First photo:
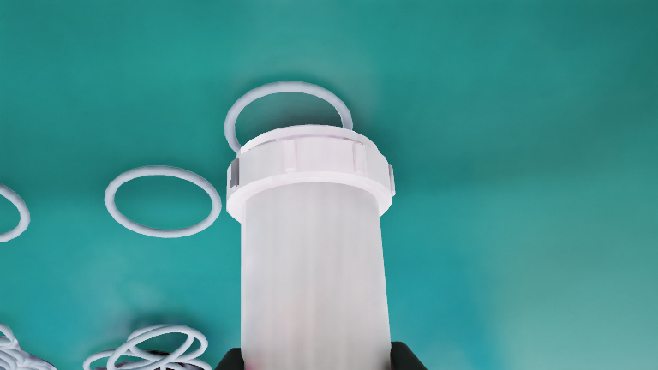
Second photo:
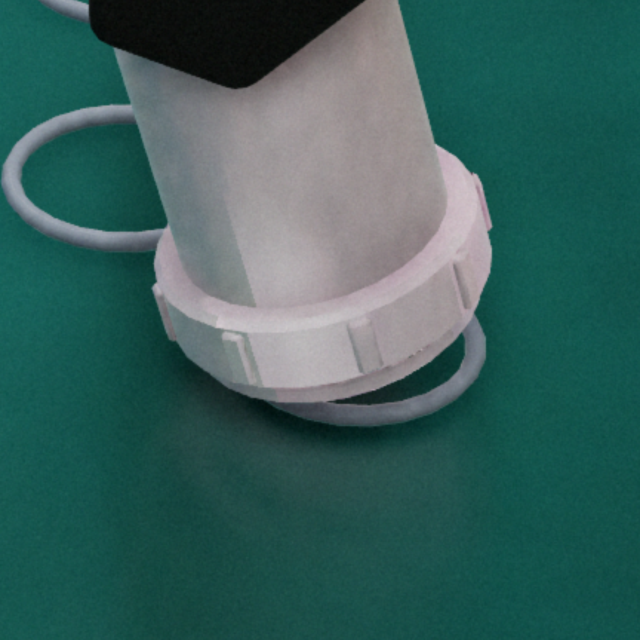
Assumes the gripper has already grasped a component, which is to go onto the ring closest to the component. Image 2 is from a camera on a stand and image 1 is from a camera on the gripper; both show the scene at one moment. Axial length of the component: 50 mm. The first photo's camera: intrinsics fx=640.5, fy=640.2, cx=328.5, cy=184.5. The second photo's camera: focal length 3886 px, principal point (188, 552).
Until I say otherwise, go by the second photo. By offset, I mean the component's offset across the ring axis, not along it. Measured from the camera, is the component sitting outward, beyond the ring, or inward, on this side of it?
Inward

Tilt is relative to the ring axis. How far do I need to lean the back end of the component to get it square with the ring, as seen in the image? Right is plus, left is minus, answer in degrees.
15°

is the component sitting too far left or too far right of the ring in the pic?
too far left
